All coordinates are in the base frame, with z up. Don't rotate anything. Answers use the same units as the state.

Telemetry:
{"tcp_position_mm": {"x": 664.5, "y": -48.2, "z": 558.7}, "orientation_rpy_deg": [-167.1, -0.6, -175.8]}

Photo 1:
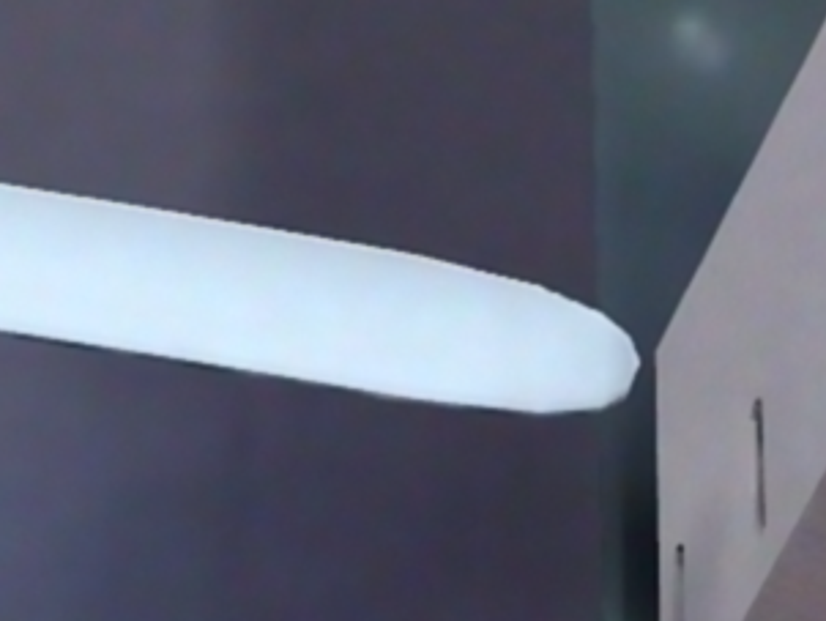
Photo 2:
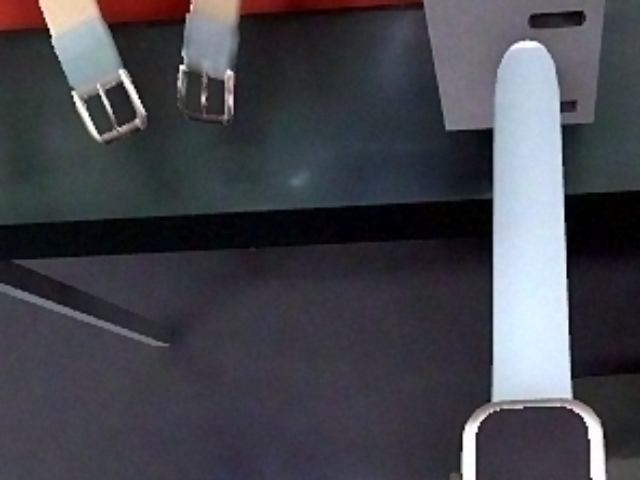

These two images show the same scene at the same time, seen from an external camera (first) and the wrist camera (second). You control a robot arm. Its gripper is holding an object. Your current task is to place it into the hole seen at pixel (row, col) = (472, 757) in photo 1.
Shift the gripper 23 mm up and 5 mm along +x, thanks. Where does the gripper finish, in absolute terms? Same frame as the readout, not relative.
{"x": 669.5, "y": -48.2, "z": 581.7}
